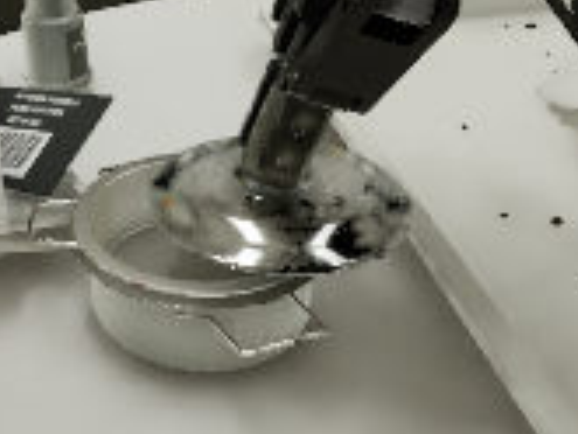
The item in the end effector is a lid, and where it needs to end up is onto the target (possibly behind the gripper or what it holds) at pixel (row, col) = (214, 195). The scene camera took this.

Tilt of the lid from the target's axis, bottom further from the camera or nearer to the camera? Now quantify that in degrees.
0°
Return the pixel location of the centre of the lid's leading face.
[272, 198]
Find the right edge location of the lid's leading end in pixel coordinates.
[411, 204]
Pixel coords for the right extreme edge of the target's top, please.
[329, 219]
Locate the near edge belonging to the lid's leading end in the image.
[278, 276]
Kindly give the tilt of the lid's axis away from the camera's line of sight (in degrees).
57°
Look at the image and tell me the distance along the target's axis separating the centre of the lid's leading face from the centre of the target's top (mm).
10.6 mm
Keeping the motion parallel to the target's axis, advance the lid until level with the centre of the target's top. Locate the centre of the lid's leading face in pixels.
[272, 221]
